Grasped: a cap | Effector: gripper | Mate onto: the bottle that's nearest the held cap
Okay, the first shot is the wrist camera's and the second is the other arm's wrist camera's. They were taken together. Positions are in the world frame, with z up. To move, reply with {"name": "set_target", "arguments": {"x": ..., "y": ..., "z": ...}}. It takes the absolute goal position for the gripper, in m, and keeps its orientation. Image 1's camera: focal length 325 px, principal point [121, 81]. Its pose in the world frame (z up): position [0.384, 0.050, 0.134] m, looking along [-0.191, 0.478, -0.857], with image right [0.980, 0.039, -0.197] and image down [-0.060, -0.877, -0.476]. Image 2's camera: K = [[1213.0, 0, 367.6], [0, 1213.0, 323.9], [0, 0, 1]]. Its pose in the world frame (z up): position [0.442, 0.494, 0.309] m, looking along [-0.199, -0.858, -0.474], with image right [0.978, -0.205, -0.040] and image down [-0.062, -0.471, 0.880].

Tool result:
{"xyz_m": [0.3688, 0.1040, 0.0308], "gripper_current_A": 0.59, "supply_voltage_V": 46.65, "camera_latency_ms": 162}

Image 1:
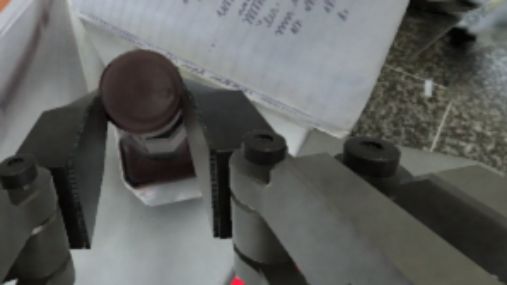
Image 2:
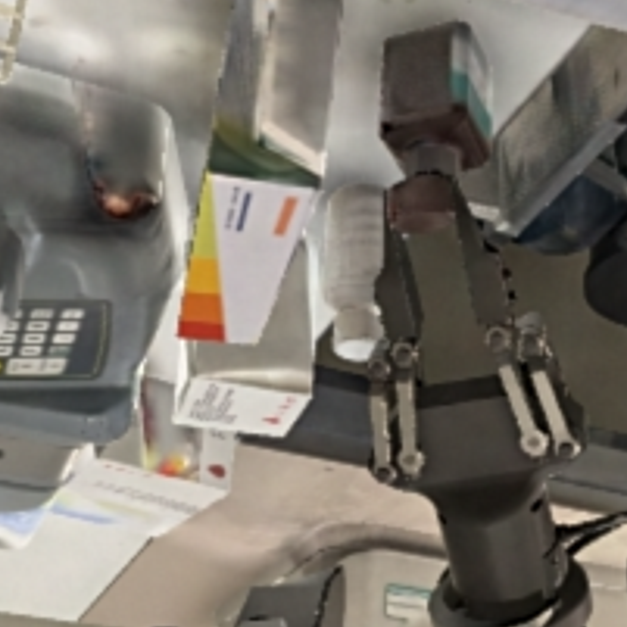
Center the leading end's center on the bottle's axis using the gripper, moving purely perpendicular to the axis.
{"name": "set_target", "arguments": {"x": 0.3728, "y": 0.0996, "z": 0.0308}}
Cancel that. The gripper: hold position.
{"name": "set_target", "arguments": {"x": 0.3688, "y": 0.1040, "z": 0.0308}}
